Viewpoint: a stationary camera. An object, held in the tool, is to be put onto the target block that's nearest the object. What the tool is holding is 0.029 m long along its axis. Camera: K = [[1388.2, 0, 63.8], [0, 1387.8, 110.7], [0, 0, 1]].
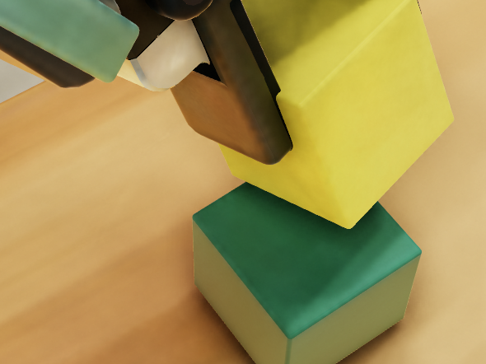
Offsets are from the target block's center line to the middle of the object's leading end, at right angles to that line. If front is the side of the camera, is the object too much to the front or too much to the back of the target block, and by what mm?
Too much to the back, 13.6 mm.

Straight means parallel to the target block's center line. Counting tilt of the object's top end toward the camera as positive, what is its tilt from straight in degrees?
-14°

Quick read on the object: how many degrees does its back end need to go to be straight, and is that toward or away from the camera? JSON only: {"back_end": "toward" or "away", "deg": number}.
{"back_end": "toward", "deg": 14}

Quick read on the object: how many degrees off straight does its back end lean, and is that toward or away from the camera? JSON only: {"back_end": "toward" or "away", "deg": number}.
{"back_end": "away", "deg": 14}

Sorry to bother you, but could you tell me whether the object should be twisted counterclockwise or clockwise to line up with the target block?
Clockwise

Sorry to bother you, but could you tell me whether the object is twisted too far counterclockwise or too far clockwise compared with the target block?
Counterclockwise

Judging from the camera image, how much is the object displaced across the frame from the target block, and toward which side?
4.3 mm toward the right

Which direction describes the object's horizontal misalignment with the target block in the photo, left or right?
Right

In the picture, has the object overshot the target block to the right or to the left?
It has overshot to the right.

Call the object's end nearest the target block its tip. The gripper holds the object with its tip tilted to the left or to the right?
The tip is tilted to the right.

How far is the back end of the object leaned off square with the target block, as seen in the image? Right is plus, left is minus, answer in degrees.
-21°
